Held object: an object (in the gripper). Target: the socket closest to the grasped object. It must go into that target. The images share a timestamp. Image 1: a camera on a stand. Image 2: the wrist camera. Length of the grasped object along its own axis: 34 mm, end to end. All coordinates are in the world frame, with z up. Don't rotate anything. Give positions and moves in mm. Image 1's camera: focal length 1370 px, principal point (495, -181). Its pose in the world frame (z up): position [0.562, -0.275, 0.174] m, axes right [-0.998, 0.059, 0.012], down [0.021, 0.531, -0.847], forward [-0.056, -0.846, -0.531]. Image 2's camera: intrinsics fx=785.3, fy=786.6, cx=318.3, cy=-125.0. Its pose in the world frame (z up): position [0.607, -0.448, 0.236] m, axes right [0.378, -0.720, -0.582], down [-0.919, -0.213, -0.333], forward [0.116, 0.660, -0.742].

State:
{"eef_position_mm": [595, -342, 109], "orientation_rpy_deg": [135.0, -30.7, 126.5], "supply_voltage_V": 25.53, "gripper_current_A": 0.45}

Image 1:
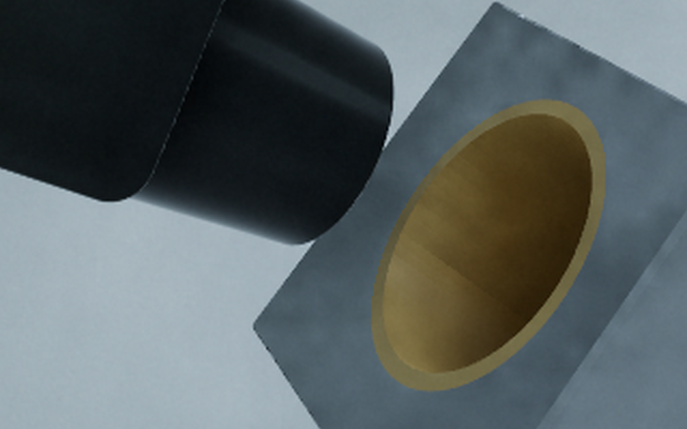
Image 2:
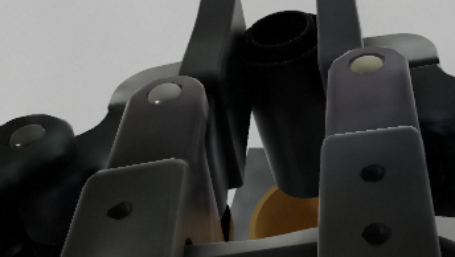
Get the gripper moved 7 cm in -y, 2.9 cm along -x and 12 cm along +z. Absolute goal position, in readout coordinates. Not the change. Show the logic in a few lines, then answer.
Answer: Now at [595, -342, 109]
Move by [-29, -70, 120]
x: 595 - 29 = 566
y: -342 - 70 = -412
z: 109 + 120 = 229
Answer: [566, -412, 229]
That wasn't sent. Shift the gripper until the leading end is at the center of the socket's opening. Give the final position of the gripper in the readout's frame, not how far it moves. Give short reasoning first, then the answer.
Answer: Now at [595, -342, 109]
Move by [-12, 3, -8]
x: 595 - 12 = 583
y: -342 + 3 = -339
z: 109 - 8 = 101
Answer: [583, -339, 101]
